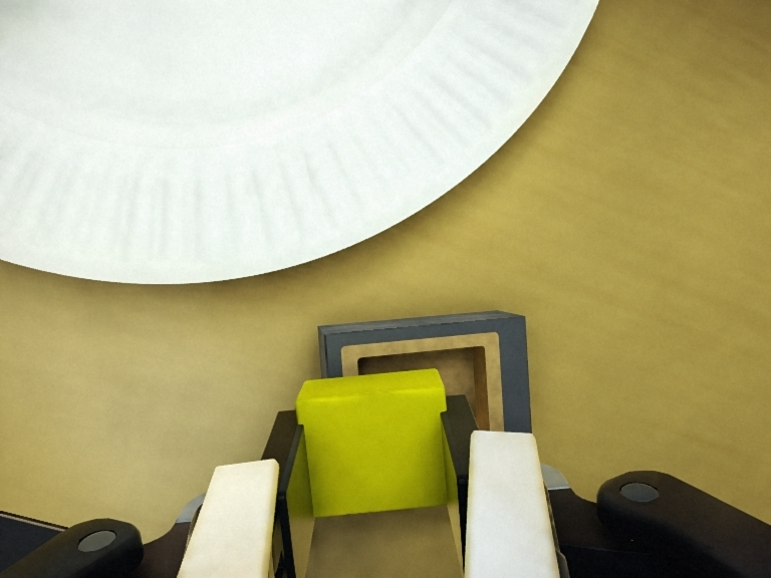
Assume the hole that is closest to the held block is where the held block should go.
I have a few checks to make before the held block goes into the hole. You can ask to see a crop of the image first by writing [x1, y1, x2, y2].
[200, 128, 650, 578]
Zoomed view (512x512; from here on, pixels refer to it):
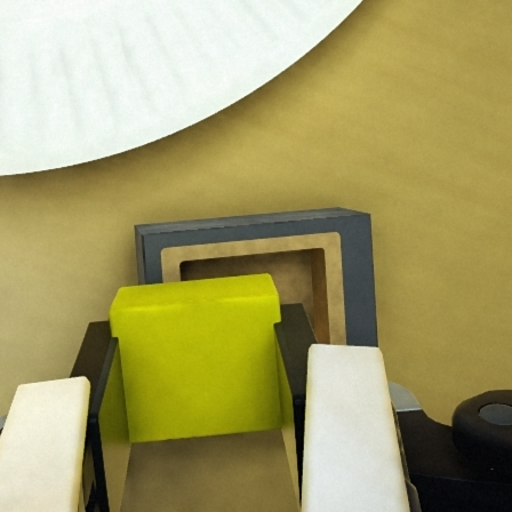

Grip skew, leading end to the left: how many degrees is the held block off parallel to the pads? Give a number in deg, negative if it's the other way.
0

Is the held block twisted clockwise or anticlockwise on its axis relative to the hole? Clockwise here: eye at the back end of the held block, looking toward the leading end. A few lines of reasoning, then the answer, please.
Across its leading end, its midline runs from [125, 347] to [275, 333]
Matched to the hole, that would run from [124, 345] to [276, 335]
So it's rolled about 2° anticlockwise
So: Anticlockwise

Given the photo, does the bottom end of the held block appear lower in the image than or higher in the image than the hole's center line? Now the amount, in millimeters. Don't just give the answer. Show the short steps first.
Leading end at [200, 340], hole at [257, 315]
Gap along the axis ≈ 4.0 mm
Pushed straight in, it lands at [197, 335]
Its miss has a component of 17.8 px toward the bottom of the picture
Scale that way ≈ 4.61 px/mm
Offset = 17.8 / 4.61 = 3.9 mm
So: 3.9 mm lower

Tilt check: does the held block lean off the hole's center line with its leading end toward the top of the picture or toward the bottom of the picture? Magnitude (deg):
3° up

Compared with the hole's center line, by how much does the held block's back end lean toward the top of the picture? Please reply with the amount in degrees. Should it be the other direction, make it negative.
-3

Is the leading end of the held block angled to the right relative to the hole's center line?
Yes

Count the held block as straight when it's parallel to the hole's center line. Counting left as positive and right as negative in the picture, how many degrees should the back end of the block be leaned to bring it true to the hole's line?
-10°

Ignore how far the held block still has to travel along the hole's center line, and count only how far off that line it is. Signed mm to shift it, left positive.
-13.1 mm

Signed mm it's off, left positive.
13.1 mm

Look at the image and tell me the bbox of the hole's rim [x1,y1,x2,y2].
[179, 247, 331, 385]

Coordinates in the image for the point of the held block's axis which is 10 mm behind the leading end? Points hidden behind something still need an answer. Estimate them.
[200, 356]

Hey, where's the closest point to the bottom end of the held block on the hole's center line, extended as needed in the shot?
[261, 319]
